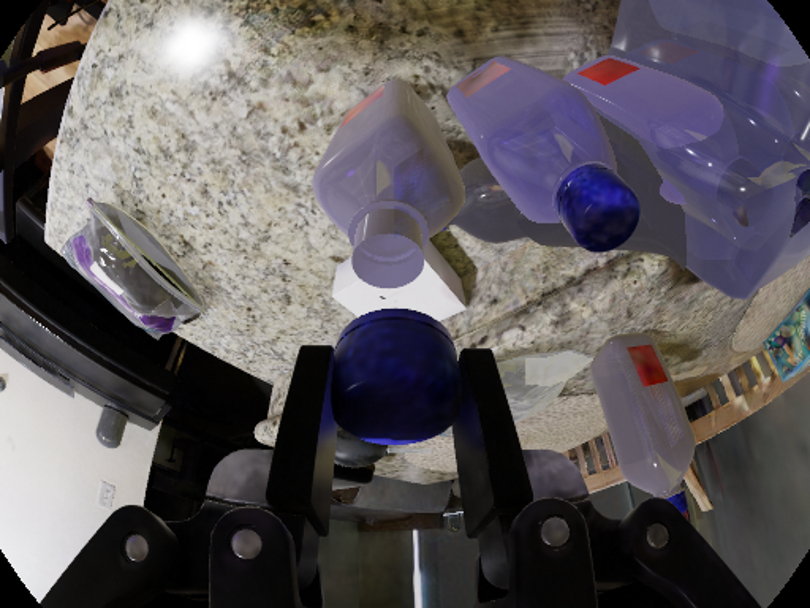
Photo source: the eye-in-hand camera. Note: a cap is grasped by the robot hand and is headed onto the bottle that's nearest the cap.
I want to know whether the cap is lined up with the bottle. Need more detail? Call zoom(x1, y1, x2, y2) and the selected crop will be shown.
zoom(190, 120, 600, 530)
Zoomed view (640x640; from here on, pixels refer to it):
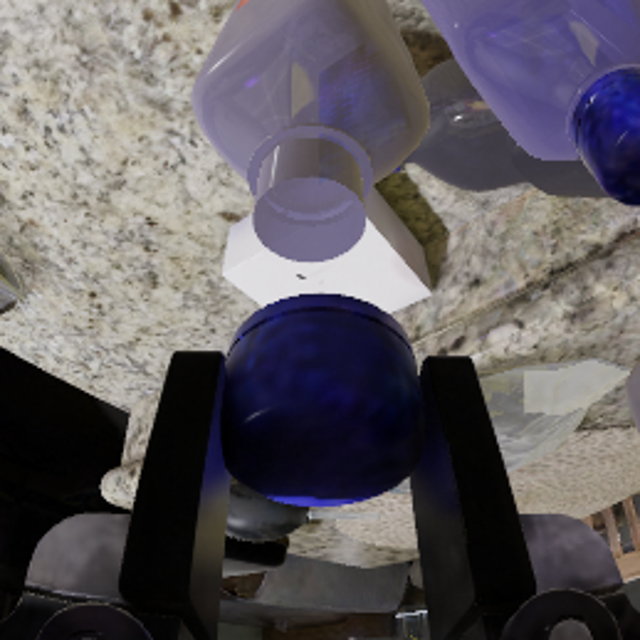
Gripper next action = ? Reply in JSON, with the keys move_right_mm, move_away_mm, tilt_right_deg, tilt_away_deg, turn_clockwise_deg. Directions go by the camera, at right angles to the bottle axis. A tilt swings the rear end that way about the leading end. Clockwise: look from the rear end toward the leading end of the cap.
{"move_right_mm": -1.9, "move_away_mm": 6.0, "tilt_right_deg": 1, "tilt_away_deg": 12, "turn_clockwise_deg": 0}
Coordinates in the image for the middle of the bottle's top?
x=309, y=223
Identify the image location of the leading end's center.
x=320, y=367
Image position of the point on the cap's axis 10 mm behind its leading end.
x=320, y=414
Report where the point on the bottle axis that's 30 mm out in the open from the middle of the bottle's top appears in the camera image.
x=309, y=329
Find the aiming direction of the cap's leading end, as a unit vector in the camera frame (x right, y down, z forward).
[-0.03, -0.59, 0.81]
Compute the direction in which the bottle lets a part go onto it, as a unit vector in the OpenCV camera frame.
[-0.03, -0.75, 0.66]
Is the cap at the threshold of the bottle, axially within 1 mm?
no
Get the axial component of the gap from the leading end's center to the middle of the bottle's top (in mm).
42.3
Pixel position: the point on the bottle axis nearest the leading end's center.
x=309, y=385
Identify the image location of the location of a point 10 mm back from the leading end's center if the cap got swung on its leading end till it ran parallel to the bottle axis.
x=321, y=422
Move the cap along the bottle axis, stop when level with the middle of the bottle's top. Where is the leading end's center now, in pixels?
x=318, y=202
